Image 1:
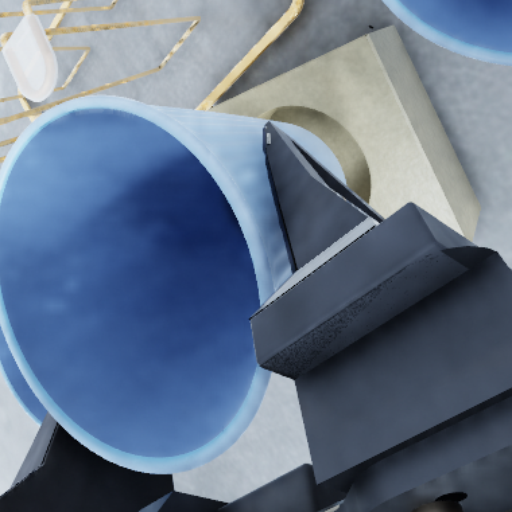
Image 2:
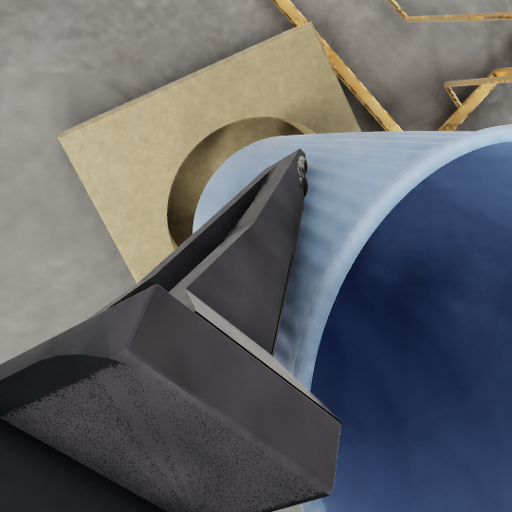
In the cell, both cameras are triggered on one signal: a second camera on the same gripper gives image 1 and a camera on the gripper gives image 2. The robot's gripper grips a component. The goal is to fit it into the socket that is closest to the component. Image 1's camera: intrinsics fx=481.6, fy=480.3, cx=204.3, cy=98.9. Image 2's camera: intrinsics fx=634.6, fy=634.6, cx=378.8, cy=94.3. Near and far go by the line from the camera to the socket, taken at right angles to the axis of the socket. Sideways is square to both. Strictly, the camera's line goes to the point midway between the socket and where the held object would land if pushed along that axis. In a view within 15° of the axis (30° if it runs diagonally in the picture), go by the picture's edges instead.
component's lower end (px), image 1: [280, 189]
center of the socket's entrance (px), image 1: [298, 174]
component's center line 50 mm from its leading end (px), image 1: [222, 218]
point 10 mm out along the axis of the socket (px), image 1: [289, 182]
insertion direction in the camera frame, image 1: [0.56, -0.21, 0.80]
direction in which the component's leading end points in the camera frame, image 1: [0.52, -0.03, 0.86]
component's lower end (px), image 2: [279, 222]
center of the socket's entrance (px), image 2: [263, 208]
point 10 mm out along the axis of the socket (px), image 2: [268, 213]
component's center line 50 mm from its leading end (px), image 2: [355, 267]
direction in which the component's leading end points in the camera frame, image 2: [-0.52, -0.06, 0.85]
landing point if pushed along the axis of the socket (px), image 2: [266, 210]
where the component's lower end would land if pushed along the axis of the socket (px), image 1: [300, 172]

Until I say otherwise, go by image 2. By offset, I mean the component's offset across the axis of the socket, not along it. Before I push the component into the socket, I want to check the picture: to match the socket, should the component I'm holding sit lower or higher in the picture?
higher

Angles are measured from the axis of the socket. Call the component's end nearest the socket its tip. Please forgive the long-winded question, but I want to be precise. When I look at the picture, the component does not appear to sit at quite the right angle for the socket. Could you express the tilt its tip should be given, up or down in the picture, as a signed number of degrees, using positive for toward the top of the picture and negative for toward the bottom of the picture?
-3°
